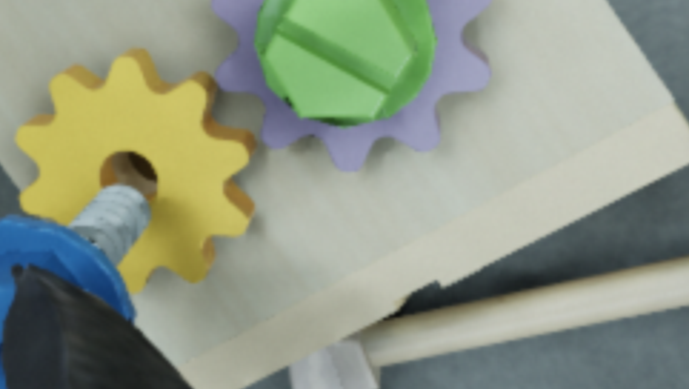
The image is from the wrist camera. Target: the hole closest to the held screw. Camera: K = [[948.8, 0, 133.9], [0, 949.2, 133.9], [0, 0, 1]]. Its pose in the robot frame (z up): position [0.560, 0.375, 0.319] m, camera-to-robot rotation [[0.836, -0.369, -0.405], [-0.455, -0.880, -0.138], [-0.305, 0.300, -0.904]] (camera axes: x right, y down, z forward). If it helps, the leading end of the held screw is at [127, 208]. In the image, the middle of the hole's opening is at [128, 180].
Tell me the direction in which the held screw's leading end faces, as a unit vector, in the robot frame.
[0.01, 0.01, -1.00]

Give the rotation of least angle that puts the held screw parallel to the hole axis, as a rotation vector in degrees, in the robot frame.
[0, 1, 0]

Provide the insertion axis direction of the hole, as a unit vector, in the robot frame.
[0.00, 0.00, -1.00]

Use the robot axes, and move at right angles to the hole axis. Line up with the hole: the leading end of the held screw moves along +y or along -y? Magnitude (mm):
2.0 mm +y

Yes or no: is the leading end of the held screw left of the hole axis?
no

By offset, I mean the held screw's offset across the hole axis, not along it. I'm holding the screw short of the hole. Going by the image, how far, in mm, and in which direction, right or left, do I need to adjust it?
5.3 mm, left
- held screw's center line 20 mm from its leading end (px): [92, 251]
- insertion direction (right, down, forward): [0.31, -0.30, 0.90]
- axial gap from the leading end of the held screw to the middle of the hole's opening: 16.7 mm
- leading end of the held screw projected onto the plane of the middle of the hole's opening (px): [151, 180]
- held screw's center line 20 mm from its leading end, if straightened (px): [92, 250]
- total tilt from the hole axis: 1°
